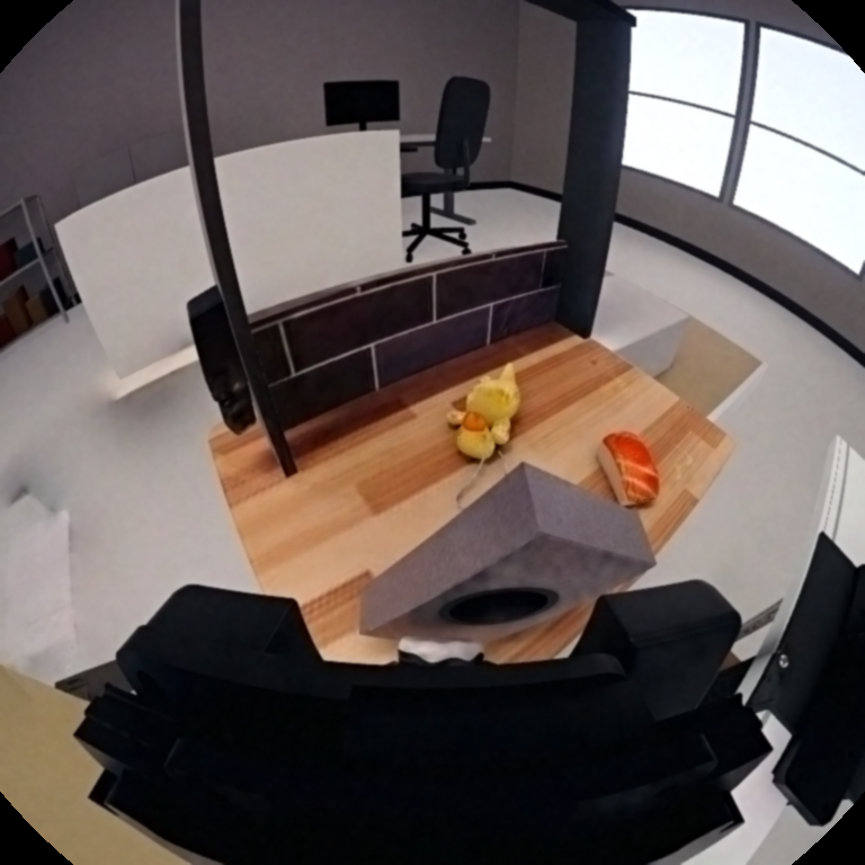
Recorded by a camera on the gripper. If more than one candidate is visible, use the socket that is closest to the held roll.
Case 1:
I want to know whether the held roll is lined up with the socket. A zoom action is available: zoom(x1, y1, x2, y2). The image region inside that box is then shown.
zoom(270, 380, 590, 700)
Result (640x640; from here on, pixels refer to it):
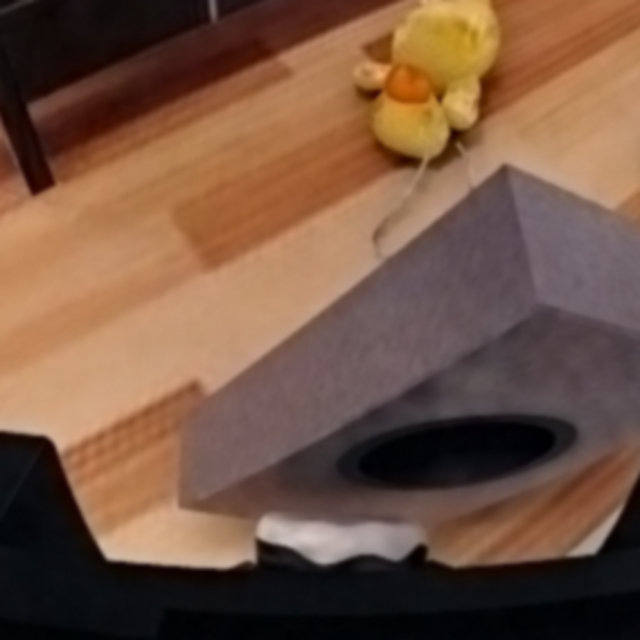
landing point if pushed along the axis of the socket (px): [339, 484]

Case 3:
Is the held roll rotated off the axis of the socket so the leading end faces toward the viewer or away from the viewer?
toward

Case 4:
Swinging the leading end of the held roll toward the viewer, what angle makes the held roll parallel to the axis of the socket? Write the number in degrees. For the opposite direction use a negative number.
-15
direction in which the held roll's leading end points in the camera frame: [0.04, -0.88, 0.47]

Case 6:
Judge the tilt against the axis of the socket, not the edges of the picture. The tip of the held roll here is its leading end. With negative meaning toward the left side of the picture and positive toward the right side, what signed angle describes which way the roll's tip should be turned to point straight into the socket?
-7°

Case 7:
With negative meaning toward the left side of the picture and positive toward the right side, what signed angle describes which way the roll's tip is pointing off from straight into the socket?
+7°
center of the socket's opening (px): [457, 457]
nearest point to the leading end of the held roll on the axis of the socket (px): [461, 489]
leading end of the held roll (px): [341, 515]
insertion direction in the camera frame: [-0.04, -0.72, 0.70]
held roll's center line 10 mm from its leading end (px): [339, 562]

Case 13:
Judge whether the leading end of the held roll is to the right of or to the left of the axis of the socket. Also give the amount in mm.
left, 23 mm

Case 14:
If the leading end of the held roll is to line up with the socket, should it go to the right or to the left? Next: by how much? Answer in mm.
right, 23 mm
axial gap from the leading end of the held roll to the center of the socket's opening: 7 mm

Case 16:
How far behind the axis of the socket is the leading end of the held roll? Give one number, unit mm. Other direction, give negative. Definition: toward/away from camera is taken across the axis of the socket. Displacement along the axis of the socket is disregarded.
11

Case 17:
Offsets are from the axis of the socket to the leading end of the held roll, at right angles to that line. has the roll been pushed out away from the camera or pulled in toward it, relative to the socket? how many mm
pushed out away from the camera, 11 mm
